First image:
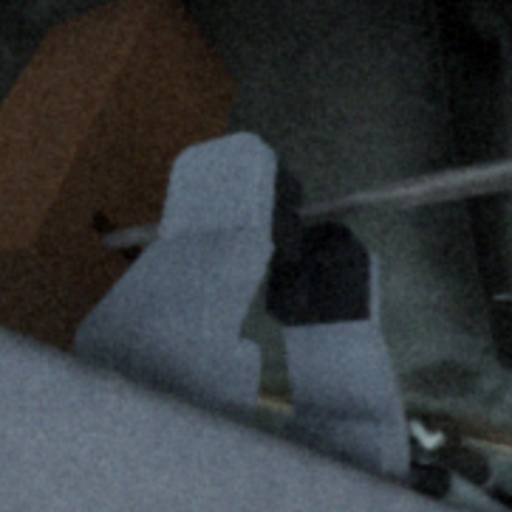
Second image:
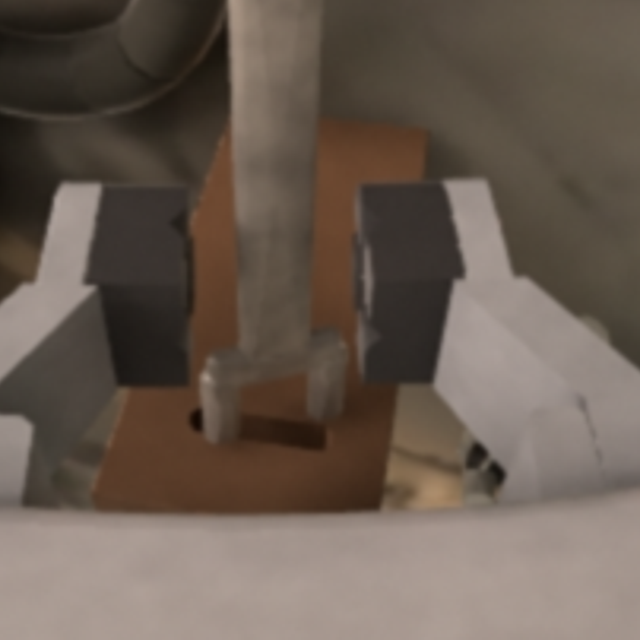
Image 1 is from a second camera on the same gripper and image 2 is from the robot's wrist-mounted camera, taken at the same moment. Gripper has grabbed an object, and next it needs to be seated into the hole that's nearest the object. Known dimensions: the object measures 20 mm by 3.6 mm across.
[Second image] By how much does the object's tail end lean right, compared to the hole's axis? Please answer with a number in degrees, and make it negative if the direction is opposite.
1

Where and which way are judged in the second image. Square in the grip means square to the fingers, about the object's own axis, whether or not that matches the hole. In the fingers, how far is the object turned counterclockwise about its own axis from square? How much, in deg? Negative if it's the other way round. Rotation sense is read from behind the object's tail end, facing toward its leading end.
15

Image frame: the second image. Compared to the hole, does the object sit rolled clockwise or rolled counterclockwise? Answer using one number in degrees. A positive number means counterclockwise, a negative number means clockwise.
27
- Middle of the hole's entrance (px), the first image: (123, 244)
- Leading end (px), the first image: (131, 248)
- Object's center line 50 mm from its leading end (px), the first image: (345, 205)
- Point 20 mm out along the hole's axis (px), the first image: (198, 229)
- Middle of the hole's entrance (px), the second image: (260, 428)
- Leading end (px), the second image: (274, 426)
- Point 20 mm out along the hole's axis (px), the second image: (257, 344)
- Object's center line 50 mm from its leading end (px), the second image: (275, 163)
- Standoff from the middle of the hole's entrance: 0.1 cm
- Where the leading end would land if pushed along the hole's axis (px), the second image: (274, 428)
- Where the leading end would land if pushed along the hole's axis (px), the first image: (129, 248)

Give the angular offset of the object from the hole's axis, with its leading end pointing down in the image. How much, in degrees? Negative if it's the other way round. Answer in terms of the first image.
0
